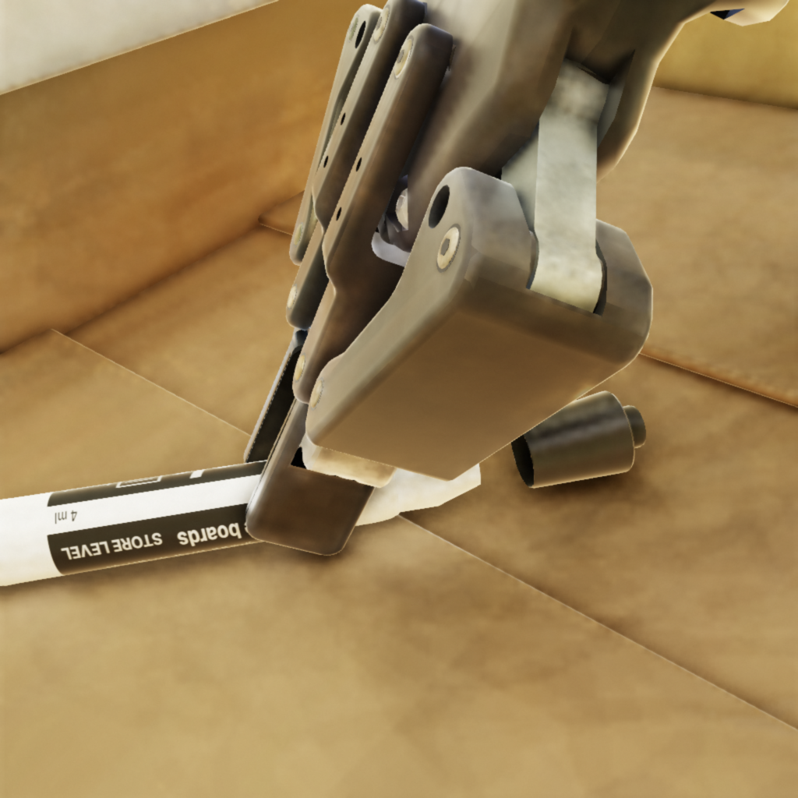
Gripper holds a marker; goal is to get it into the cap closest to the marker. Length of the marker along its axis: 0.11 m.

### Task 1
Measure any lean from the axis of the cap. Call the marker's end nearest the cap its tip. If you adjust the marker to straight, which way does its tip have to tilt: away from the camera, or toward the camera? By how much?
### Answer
Away from the camera, 5 degrees
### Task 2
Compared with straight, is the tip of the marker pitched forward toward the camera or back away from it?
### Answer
The tip is pitched forward toward the camera.
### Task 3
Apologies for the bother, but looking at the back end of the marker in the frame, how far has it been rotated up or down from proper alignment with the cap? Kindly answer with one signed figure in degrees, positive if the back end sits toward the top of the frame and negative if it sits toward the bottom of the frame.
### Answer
+6°
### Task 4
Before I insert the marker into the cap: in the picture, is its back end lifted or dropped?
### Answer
Lifted
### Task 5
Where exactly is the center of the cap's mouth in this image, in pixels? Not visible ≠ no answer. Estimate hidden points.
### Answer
(523, 455)
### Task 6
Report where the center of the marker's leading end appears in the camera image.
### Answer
(477, 466)
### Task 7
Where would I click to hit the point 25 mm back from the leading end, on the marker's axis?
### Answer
(366, 484)
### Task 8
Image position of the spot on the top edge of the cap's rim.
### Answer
(514, 423)
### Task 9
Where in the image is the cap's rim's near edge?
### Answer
(531, 453)
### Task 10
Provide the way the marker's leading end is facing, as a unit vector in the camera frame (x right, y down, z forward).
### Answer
[0.99, -0.15, 0.05]
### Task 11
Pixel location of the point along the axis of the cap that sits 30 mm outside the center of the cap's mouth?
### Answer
(394, 489)
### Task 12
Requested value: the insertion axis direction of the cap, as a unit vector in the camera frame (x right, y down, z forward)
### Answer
[0.96, -0.24, 0.15]
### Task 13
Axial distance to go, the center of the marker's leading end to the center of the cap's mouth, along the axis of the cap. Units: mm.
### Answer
10.9 mm
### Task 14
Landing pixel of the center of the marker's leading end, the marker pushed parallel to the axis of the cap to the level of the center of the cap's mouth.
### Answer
(523, 454)
